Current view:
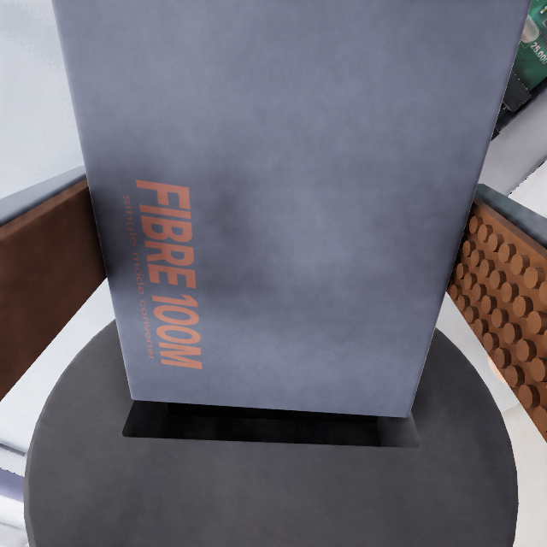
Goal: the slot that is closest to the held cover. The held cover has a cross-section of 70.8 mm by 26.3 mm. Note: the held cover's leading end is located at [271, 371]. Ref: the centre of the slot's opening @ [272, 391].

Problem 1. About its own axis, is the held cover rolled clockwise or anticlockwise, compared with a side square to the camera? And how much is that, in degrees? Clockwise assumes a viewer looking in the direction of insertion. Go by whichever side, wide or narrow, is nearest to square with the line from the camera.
Clockwise, 1°
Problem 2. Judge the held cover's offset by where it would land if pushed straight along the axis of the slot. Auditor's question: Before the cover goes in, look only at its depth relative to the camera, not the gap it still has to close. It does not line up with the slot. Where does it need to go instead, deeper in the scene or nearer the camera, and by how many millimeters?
Nearer the camera, 3.0 mm
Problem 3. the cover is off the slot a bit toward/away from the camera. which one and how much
away, 3.0 mm
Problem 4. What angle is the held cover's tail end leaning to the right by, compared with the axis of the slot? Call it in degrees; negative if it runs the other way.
+1
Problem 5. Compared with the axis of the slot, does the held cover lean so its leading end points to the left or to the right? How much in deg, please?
Left, 1°
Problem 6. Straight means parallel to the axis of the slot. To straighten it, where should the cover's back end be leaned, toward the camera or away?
It should be leaned toward the camera.
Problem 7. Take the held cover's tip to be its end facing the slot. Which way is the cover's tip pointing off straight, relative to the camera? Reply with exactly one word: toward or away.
toward
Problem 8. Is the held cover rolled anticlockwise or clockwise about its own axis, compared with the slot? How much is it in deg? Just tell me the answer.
Clockwise, 1°
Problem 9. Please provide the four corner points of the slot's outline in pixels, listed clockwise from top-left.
[154, 347], [395, 355], [422, 448], [120, 436]
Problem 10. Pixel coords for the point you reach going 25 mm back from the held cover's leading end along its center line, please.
[274, 296]
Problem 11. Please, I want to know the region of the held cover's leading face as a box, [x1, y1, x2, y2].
[129, 334, 410, 418]
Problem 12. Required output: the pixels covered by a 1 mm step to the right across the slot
3.6
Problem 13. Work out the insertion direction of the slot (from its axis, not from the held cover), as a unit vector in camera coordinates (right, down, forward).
[-0.01, 0.82, 0.58]
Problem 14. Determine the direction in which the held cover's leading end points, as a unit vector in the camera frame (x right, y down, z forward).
[-0.03, 0.87, 0.50]
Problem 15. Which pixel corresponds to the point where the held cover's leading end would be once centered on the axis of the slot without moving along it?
[272, 380]
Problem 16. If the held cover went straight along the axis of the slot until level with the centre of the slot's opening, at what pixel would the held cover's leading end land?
[271, 383]
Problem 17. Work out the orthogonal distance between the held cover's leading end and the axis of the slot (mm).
3.0 mm
